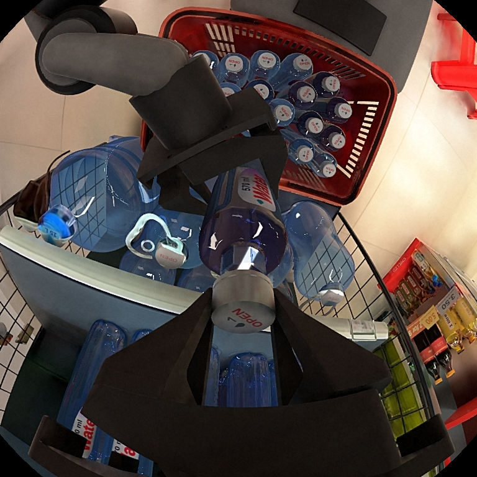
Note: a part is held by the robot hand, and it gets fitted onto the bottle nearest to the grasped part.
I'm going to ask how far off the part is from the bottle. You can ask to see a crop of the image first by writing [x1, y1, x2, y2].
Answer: [200, 240, 300, 340]
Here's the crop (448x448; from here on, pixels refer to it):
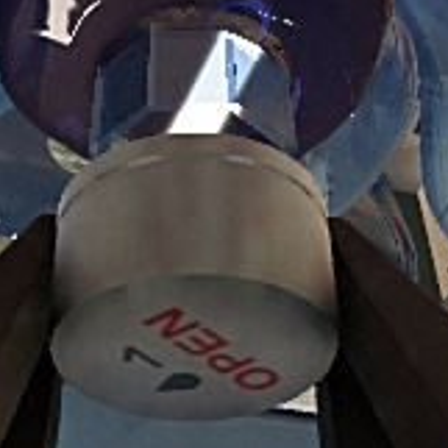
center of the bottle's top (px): (193,179)
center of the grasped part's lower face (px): (192,223)
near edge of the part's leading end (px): (191,128)
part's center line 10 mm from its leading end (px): (193,290)
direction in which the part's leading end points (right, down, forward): [0.00, -0.60, 0.80]
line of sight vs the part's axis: 50 deg
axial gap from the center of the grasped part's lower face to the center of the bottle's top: 5.4 mm
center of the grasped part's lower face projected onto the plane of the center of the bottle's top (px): (192,190)
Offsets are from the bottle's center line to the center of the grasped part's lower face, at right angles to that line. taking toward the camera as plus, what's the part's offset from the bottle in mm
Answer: -2.0 mm
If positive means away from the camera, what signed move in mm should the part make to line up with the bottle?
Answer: -2.0 mm
